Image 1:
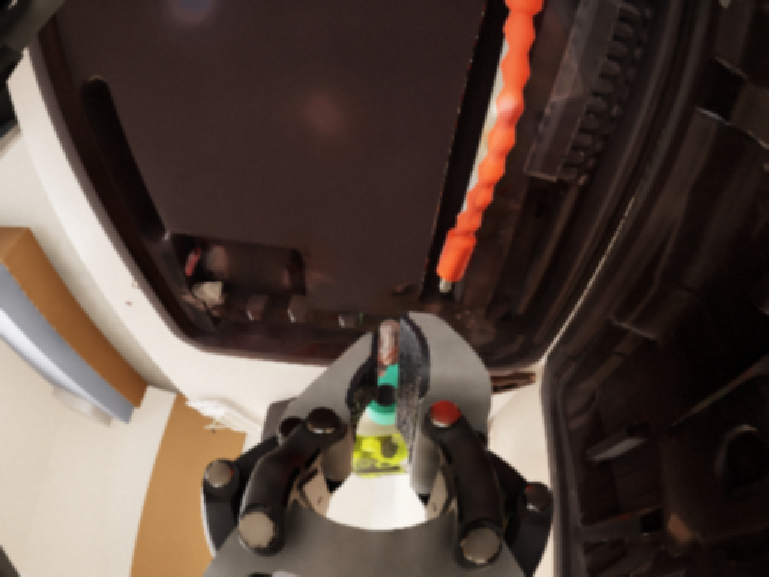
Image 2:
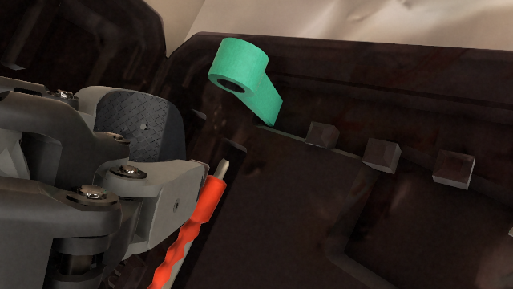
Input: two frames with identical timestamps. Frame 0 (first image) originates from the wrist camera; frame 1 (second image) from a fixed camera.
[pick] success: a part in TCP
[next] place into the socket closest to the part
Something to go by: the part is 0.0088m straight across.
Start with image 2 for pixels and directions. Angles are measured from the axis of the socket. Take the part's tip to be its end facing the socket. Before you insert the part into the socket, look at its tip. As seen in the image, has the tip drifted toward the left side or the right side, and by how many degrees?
The left side, 4 degrees

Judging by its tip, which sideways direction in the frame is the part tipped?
Left

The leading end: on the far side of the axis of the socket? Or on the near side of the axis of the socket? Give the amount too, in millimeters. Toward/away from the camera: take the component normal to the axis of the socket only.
3 mm to the far side

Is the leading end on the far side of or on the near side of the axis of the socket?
far side

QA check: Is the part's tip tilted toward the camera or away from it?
The tip is tilted 5° toward the camera.

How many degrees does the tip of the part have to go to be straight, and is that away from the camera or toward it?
5°, away from the camera
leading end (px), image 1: (389, 358)
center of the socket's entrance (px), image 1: (385, 394)
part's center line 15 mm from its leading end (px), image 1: (390, 334)
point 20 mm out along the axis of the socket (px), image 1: (385, 376)
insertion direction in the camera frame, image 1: [0.01, 0.67, 0.74]
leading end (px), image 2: (199, 162)
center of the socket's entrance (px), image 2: (231, 86)
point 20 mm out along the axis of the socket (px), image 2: (213, 130)
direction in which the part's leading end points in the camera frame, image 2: [0.30, -0.95, 0.04]
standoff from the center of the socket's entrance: 34 mm
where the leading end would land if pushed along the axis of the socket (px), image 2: (230, 87)
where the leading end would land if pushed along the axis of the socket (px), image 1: (389, 391)

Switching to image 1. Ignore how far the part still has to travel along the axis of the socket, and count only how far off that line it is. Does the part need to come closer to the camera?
Yes.

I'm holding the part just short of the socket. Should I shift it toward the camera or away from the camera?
I should shift it toward the camera.

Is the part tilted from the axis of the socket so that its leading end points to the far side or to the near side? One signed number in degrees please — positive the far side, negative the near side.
-6

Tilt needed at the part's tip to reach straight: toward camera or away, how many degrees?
Away, 6°
